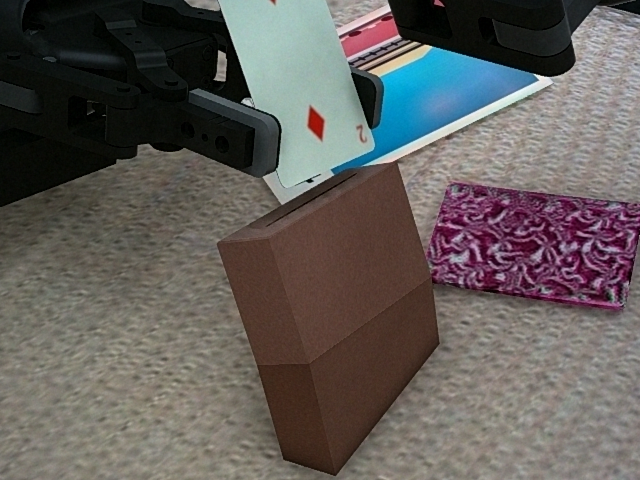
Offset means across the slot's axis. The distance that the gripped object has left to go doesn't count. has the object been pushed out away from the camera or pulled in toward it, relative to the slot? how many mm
pulled in toward the camera, 10.6 mm
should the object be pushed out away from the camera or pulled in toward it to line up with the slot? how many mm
pushed out away from the camera, 10.6 mm
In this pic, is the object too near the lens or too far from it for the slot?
Too near
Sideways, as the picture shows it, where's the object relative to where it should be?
Too far right
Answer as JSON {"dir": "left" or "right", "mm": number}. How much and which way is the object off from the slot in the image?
{"dir": "right", "mm": 10.0}
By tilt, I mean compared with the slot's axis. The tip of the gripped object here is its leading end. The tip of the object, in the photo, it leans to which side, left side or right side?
right
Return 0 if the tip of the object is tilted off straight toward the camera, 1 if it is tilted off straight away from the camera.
0
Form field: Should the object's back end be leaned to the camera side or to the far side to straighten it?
The back end should be leaned 6.8° to the camera side.
